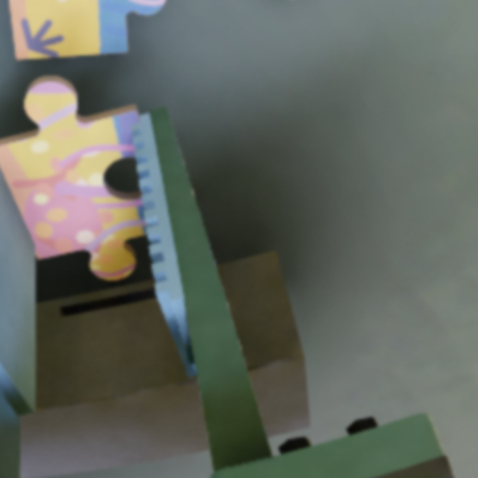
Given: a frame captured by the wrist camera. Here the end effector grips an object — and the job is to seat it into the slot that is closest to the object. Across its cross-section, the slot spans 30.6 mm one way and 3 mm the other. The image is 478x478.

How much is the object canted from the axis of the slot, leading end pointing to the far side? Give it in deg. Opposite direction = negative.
-13

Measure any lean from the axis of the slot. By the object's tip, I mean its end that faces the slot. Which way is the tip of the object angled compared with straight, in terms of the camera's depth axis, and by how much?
Toward the camera, 13°

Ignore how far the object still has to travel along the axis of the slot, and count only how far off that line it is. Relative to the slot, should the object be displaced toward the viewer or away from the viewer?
Away from the viewer

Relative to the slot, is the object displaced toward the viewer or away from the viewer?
Toward the viewer

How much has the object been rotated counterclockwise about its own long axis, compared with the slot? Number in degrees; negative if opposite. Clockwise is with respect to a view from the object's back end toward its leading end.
0

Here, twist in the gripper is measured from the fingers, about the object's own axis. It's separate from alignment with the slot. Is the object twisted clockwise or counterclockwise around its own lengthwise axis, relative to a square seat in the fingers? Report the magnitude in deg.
clockwise, 1°

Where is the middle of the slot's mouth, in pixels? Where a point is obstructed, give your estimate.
(117, 300)

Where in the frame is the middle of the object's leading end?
(118, 276)

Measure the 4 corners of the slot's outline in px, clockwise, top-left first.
(59, 307), (176, 283), (178, 292), (59, 317)

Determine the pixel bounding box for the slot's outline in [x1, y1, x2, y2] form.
[59, 283, 178, 317]

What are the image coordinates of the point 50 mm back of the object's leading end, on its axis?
(44, 85)

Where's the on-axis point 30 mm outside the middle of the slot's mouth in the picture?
(85, 232)

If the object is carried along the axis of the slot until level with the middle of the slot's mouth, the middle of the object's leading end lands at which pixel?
(141, 326)

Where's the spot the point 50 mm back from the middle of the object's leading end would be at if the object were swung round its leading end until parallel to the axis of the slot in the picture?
(49, 121)
